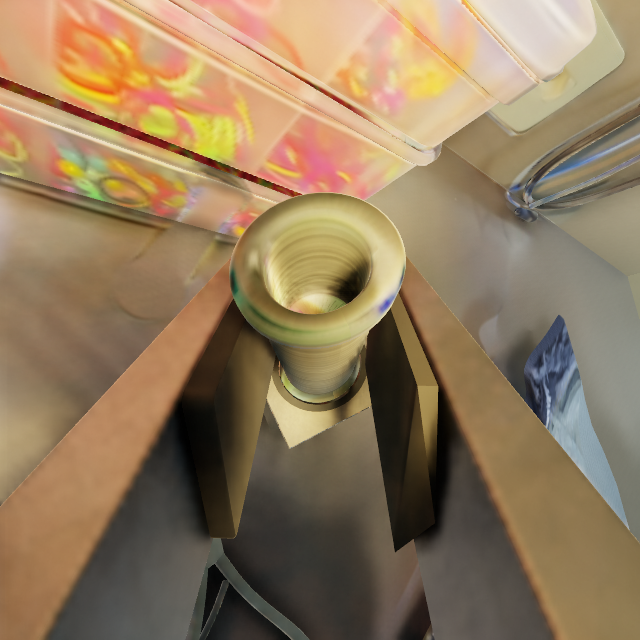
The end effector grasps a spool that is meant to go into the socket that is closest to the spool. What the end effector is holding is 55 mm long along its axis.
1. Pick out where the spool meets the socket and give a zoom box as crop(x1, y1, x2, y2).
crop(190, 260, 420, 490)
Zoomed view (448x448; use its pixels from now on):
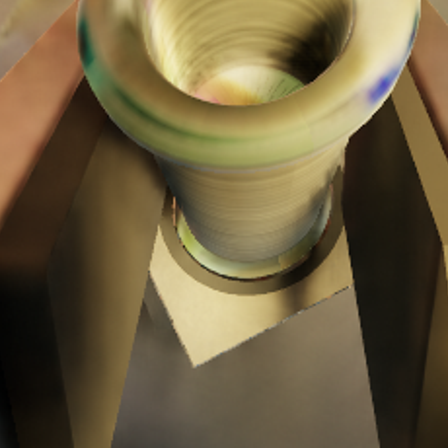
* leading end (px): [252, 202]
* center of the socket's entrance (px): [253, 204]
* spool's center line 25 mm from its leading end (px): [244, 157]
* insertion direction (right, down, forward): [-0.06, 0.16, 0.98]
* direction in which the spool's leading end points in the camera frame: [0.03, 0.29, 0.96]
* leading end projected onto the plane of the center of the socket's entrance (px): [250, 204]
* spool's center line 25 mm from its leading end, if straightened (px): [268, 191]
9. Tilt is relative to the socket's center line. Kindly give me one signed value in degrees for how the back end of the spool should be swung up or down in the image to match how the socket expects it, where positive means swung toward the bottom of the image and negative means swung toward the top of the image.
+7.6°
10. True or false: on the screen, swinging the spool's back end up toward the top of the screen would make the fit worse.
True
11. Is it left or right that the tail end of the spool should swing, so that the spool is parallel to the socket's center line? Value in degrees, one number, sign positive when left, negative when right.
-5.1
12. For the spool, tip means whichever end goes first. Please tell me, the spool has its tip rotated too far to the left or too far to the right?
Too far to the right.
